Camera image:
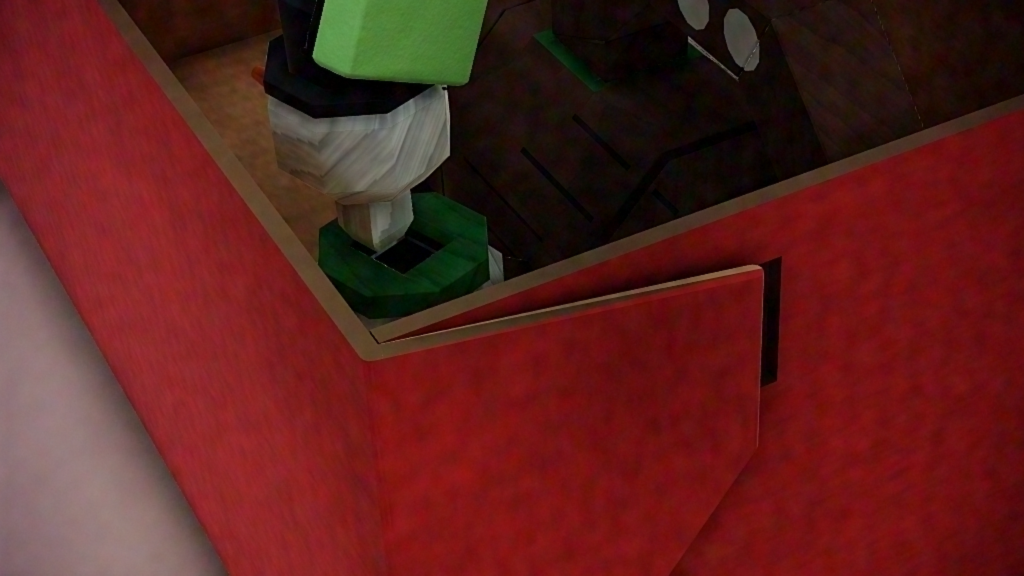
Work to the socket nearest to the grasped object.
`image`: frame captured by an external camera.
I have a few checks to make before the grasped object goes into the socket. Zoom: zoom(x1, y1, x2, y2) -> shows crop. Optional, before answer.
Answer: zoom(240, 50, 500, 310)
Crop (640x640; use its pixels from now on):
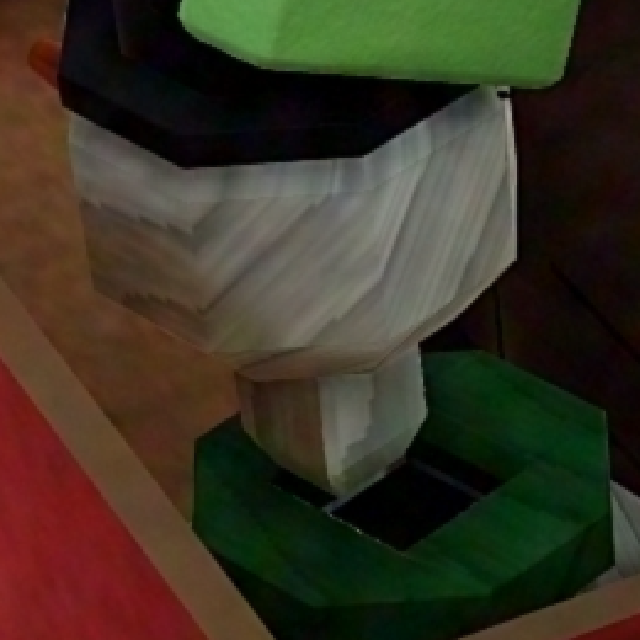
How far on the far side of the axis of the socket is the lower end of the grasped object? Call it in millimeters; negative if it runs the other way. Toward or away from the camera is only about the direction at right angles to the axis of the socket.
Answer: -1.9
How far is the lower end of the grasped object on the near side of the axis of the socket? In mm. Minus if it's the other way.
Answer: 1.9
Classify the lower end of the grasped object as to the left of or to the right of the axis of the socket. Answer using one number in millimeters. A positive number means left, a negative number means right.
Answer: 3.4
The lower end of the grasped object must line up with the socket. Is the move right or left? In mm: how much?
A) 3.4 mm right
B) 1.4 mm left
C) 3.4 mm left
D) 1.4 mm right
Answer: A
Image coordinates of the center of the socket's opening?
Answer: [400, 472]
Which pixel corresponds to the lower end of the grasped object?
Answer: [340, 461]
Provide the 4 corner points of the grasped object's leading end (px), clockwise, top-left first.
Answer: [261, 466], [343, 413], [420, 455], [338, 509]
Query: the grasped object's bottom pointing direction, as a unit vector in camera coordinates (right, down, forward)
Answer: [0.07, 0.78, 0.62]
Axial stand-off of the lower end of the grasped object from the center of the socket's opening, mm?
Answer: 2.7 mm
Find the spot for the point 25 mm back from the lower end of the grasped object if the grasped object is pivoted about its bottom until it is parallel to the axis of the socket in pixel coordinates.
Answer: [299, 104]
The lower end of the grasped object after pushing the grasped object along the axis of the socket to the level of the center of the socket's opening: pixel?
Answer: [344, 497]
